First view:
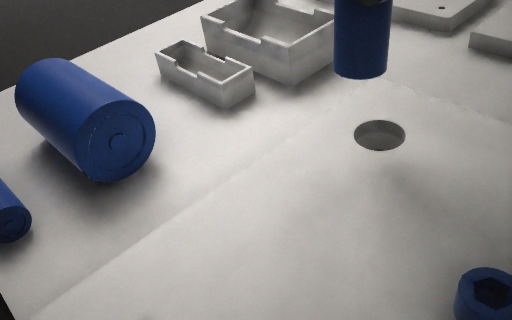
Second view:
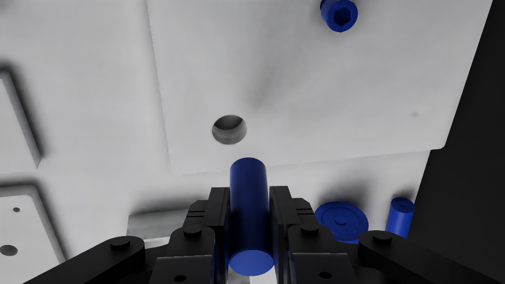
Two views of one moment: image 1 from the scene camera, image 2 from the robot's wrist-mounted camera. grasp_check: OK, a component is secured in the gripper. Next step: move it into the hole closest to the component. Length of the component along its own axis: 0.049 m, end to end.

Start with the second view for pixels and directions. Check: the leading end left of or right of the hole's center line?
right

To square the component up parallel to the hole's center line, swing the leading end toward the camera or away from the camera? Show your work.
If it were straight, the component would be seen about 40° from end-on
It's seen about 42° from end-on
Its back end leans 42 - 40 = 2° away from the camera, so its leading end points toward the camera
Answer: away

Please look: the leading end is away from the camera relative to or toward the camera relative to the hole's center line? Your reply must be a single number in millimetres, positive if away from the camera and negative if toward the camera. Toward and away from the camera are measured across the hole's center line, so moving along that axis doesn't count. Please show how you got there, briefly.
The second view: leading end at x=247, y=170, hole at x=229, y=130
The first view: leading end at x=359, y=69, hole at x=379, y=134
Let g be the gap along the axis, d the offset away from the second view's camera, and s the offset to the right in the second view
s ≈ 4.3 mm
In the second view it looks 19.2 mm out along the axis: 0.56 g + 0.83 d - 0.02 s = 19.2
In the first view it looks 19.8 mm out along the axis: 0.79 g + 0.26 d - 0.55 s = 19.8
Solving: g = 26.2 mm, d = 5.5 mm
Answer: 5.5

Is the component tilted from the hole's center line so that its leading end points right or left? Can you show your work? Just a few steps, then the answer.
Leading end at x=247, y=170
30 mm back along its center line: x=250, y=222
If it were straight, that would be at x=258, y=219
The difference has a component of 9.2 px left
At about 2.58 px/mm, that's 9.2 / 2.58 = 3.6 mm
Its back end leans asin(3.6 / 30) = 7° that way, so its leading end points right
Answer: right
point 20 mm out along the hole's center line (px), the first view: x=382, y=84
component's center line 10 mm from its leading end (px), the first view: x=361, y=38
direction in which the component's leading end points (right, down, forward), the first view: [0.08, 0.83, 0.56]
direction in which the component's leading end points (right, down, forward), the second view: [-0.04, -0.61, 0.79]
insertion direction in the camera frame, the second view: [-0.15, -0.57, 0.81]
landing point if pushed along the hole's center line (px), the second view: x=240, y=137
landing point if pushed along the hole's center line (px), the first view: x=358, y=136

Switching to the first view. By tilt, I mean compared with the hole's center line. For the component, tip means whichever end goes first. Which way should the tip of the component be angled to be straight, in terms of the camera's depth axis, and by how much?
Away from the camera, 7°

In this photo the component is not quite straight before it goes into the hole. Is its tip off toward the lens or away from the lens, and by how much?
Toward the lens, 7°
